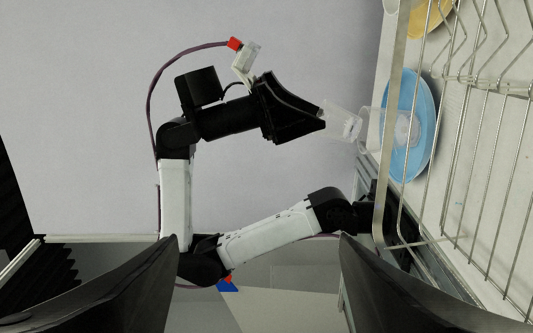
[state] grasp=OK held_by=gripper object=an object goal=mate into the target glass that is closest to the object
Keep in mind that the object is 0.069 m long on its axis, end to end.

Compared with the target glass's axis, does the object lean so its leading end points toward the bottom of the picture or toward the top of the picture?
Down

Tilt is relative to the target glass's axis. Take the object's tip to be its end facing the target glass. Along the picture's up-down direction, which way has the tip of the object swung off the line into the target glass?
Downward

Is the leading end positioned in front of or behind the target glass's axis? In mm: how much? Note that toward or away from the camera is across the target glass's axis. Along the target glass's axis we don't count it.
Can't tell exactly from this view: probably between 14.0 mm in front and 9.0 mm behind. I'd look again from closer, or from another side.

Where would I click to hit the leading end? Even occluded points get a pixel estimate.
[356, 130]

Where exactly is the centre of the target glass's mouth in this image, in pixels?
[363, 130]

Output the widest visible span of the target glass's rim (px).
46

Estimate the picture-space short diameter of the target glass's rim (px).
14

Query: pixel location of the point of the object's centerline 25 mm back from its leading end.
[342, 125]

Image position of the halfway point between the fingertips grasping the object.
[322, 112]

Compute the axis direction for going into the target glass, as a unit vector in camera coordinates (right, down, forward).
[1.00, -0.01, 0.02]

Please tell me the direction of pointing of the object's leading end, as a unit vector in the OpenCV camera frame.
[0.94, 0.33, 0.05]

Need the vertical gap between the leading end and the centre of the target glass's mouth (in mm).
11.2

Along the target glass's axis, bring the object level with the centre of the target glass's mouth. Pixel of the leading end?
[363, 130]

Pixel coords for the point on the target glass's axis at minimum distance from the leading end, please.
[356, 130]
